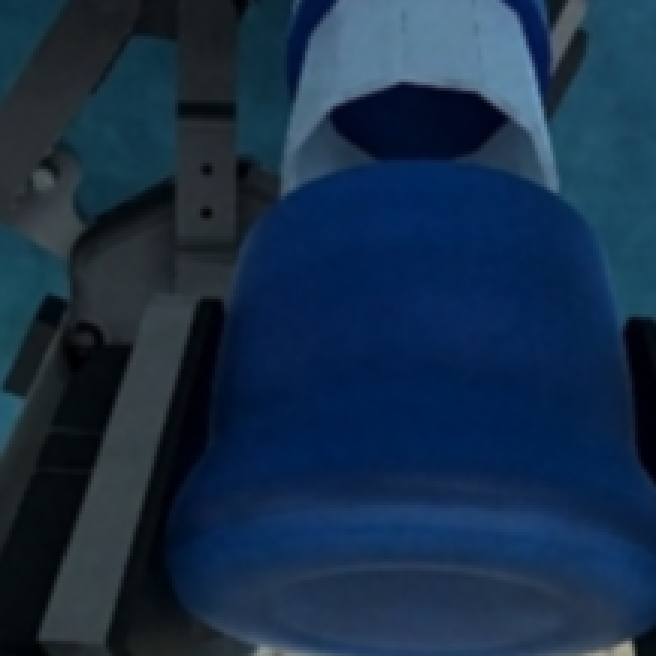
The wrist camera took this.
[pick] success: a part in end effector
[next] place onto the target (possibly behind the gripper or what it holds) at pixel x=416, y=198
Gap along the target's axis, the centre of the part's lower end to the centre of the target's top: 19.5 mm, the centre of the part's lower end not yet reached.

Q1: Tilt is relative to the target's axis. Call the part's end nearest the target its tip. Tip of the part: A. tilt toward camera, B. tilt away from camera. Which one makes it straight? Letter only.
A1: B
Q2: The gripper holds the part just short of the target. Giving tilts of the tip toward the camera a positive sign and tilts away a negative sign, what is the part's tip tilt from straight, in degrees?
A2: +10°
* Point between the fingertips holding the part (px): [419, 388]
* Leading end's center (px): [419, 293]
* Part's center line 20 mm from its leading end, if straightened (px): [419, 424]
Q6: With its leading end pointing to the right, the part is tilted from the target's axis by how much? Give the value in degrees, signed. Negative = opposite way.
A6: 0
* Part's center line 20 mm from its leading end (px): [418, 441]
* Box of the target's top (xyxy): [278, 70, 558, 299]
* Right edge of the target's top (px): [557, 198]
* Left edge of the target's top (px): [277, 198]
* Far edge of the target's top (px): [415, 299]
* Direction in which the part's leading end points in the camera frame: [0.04, -0.79, 0.61]
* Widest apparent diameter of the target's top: 280 px
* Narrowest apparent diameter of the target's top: 225 px
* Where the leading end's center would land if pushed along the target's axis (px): [420, 198]
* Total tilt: 10 degrees
